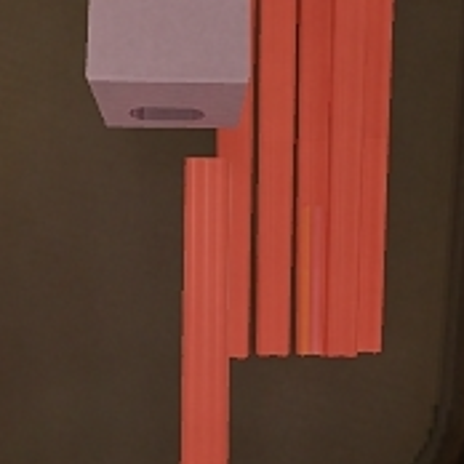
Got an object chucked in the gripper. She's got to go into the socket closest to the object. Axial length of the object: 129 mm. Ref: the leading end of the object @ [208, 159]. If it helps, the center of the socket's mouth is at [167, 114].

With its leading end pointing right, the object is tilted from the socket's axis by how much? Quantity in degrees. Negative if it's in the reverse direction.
0

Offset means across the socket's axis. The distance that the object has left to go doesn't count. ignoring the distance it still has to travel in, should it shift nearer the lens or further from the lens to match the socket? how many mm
nearer the lens, 6.6 mm

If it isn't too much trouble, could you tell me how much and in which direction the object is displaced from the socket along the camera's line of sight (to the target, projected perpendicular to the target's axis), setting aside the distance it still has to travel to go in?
6.6 mm away from the camera

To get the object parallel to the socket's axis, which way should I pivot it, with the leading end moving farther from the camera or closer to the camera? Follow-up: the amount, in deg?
5 degrees farther

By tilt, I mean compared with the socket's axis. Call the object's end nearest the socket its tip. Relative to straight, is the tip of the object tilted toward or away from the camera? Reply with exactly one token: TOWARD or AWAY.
TOWARD

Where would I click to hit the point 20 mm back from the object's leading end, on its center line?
[206, 296]

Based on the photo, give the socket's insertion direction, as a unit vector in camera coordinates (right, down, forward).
[0.01, -0.98, 0.21]

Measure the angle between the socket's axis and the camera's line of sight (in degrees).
75

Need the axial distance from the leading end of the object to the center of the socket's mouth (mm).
5.0

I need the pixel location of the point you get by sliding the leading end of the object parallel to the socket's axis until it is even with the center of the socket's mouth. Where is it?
[208, 126]
